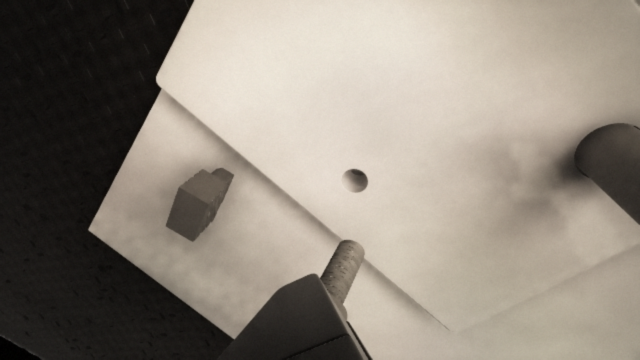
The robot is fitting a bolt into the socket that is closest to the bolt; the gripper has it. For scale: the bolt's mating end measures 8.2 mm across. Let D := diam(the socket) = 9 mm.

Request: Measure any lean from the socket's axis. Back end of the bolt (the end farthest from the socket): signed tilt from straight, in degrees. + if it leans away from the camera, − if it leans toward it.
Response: 9.2°
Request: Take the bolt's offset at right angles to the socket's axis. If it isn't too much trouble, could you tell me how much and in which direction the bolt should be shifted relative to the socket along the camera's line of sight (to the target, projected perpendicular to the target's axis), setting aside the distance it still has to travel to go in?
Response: 9 mm toward the camera
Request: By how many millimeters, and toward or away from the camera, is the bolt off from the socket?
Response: 9 mm away from the camera.
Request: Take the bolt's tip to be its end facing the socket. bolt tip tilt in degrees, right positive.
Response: 9.5
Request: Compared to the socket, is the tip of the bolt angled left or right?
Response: Right.
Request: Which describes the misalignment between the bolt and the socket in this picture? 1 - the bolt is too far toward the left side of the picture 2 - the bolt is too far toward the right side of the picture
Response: 2
